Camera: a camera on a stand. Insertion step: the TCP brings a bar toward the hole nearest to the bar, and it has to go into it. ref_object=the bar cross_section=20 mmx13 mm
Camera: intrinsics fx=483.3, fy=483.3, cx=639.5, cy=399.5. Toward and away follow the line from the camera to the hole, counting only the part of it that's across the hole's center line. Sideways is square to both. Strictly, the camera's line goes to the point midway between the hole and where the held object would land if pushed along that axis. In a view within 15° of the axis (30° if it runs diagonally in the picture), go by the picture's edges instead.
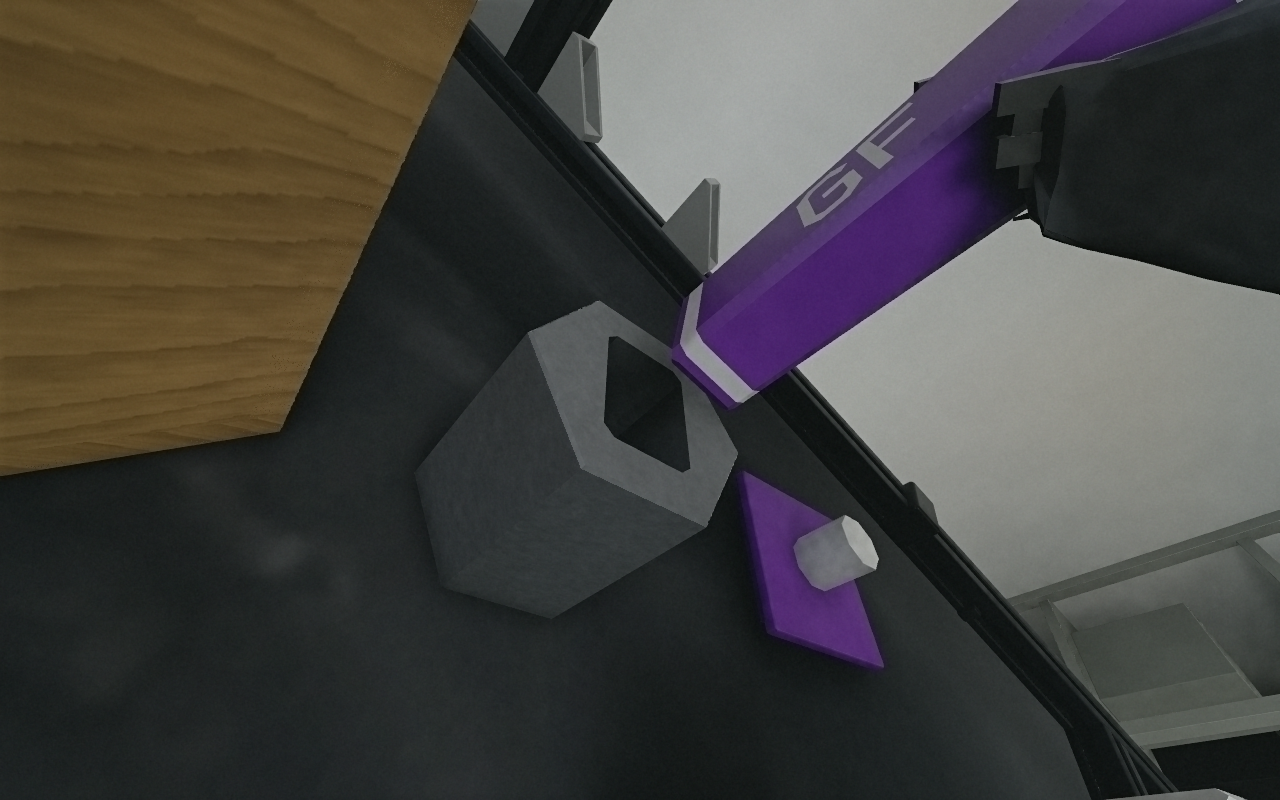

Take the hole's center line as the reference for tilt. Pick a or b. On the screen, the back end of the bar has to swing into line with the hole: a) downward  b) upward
b
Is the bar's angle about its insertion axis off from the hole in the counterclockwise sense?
No.
